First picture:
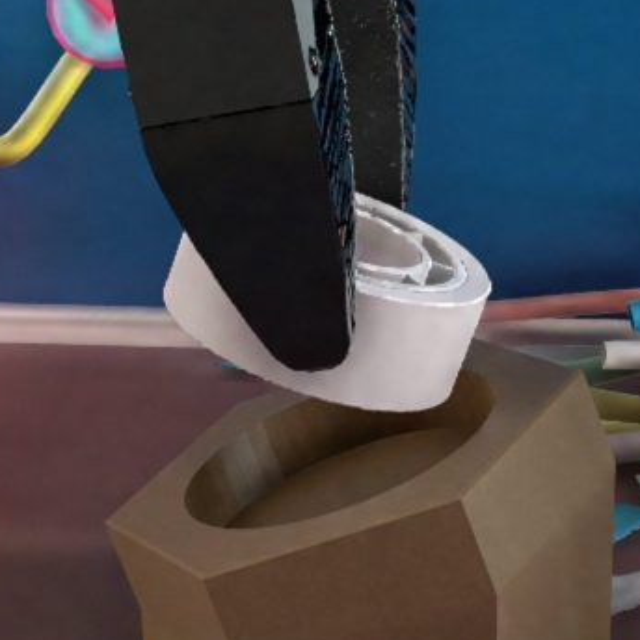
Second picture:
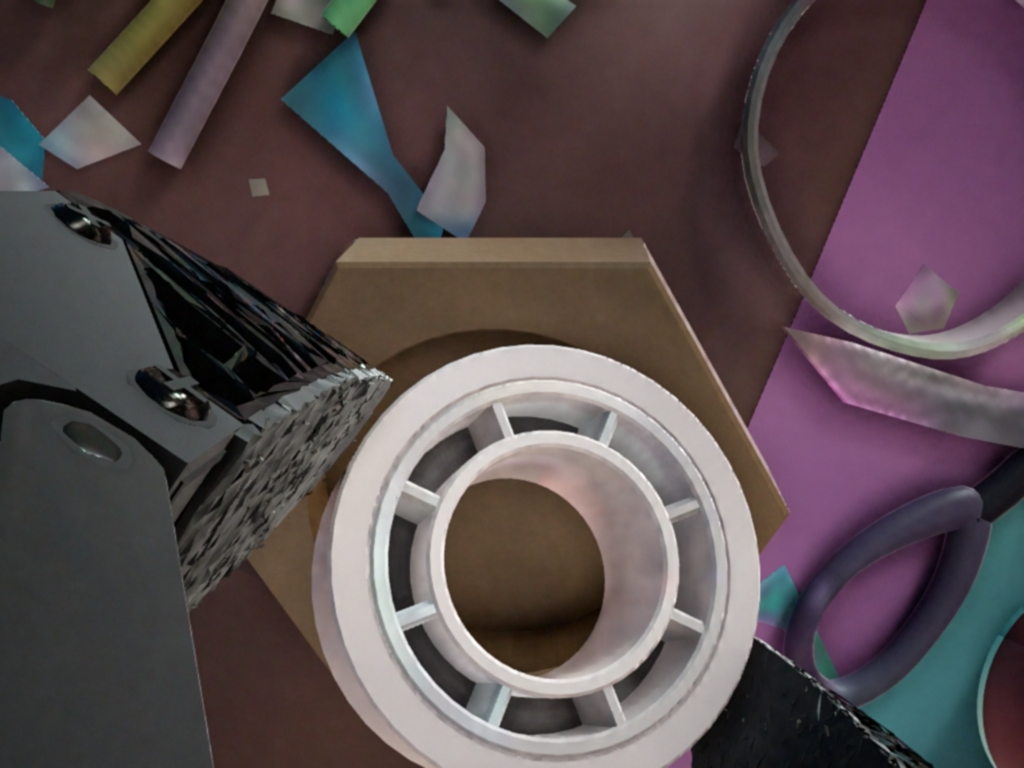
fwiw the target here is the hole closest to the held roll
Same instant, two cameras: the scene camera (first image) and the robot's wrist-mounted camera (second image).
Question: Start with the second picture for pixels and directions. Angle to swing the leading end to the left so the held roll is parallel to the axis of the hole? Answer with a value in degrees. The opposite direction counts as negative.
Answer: -14

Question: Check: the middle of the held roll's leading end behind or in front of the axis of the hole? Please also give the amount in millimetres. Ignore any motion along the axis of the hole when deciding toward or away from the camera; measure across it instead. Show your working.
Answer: The second picture: leading end at (510, 577), hole at (495, 511)
The first picture: leading end at (307, 339), hole at (338, 445)
Let g be the gap along the axis, d the offset away from the second picture's camera, and s the offset to the right in the second picture
s ≈ 3.1 mm
In the second picture it looks 8.3 mm out along the axis: 0.44 g + 0.9 d - 0.02 s = 8.3
In the first picture it looks 18.7 mm out along the axis: 0.94 g - 0.08 d - 0.34 s = 18.7
Solving: g = 20.9 mm, d = -0.9 mm
Answer: In front, 0.9 mm

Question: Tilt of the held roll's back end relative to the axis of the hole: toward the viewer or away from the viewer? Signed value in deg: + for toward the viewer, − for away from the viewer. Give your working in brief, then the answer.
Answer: Leading end at (510, 577)
20 mm back along its center line: (556, 559)
If it were straight, that would be at (502, 663)
The difference has a component of 89.0 px toward the viewer
At about 7.65 px/mm, that's 89.0 / 7.65 = 11.6 mm
Its back end leans asin(11.6 / 20) = 35° that way, so its leading end points away from the viewer
Answer: +35
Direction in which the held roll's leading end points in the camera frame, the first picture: [-0.32, 0.89, 0.34]
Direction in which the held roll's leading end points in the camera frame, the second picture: [-0.27, 0.27, 0.93]
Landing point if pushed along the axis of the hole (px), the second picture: (516, 508)
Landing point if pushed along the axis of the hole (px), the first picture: (349, 447)
